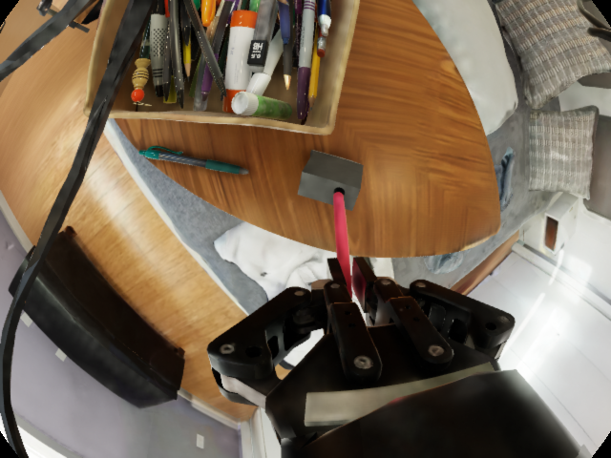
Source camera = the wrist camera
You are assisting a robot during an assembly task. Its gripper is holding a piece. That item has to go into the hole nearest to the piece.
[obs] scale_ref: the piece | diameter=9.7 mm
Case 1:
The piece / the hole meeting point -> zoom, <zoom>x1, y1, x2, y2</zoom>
<zoom>290, 150, 390, 250</zoom>
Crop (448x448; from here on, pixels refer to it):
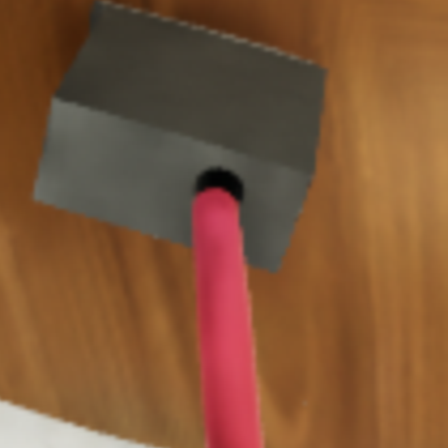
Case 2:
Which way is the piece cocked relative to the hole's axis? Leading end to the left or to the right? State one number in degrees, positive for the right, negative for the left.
-14
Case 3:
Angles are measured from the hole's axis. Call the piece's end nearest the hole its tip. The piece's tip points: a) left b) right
a
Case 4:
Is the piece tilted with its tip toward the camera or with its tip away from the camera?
It's tilted 10° with its tip toward the camera.
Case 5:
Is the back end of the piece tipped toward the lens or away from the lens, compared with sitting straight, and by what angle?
Away from the lens, 10°
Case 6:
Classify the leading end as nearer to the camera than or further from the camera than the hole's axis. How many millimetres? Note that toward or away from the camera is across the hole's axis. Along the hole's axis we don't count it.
3 mm nearer
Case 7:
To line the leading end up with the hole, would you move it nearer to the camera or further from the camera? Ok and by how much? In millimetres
3 mm further
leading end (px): (213, 199)
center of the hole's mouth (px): (219, 189)
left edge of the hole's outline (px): (194, 183)
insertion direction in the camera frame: [0.24, -0.62, 0.75]
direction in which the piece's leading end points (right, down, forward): [0.03, -0.78, 0.63]
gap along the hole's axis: 9 mm
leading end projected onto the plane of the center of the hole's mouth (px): (219, 176)
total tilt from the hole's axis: 17°
